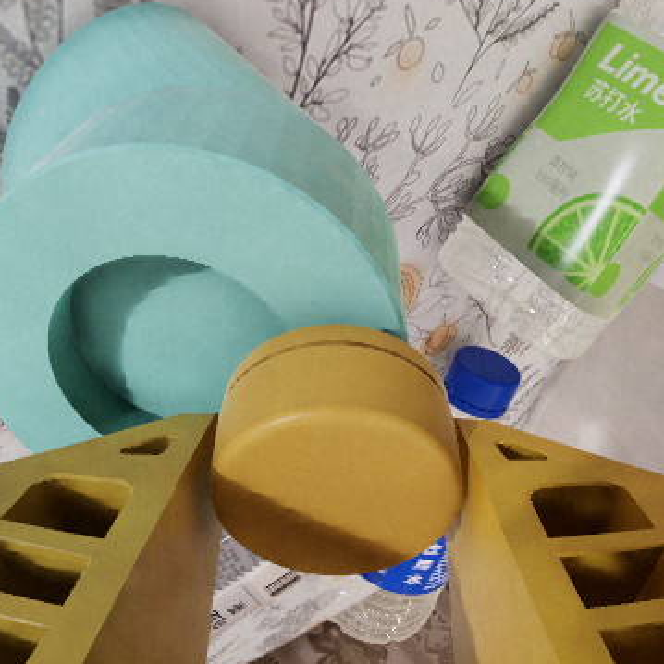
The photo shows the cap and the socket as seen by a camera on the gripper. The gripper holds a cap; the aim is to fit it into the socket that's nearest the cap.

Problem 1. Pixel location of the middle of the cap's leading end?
(336, 415)
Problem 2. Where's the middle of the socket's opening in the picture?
(170, 371)
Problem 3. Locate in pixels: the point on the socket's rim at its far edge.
(162, 462)
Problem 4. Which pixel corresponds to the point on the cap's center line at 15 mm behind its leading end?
(336, 498)
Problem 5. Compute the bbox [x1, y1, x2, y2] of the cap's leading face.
[223, 323, 448, 490]
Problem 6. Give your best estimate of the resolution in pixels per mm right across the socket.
7.3
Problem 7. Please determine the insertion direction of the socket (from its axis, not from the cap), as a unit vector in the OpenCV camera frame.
[-0.02, -0.39, 0.92]
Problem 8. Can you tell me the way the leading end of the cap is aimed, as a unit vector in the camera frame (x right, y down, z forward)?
[-0.04, -0.40, 0.92]
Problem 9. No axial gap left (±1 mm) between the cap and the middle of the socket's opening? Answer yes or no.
no
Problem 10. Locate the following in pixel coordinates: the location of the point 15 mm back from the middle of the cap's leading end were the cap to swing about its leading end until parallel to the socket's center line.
(333, 498)
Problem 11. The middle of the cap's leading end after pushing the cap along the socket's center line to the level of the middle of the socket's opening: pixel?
(336, 400)
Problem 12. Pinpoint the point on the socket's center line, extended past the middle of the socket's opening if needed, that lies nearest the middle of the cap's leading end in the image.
(165, 385)
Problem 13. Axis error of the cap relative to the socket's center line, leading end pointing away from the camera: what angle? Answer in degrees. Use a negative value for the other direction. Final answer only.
0
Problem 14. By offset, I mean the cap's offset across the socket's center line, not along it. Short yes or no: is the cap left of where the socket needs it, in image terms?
No
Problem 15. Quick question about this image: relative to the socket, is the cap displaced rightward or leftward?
It's displaced rightward.
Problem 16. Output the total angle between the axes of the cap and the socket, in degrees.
1 degree
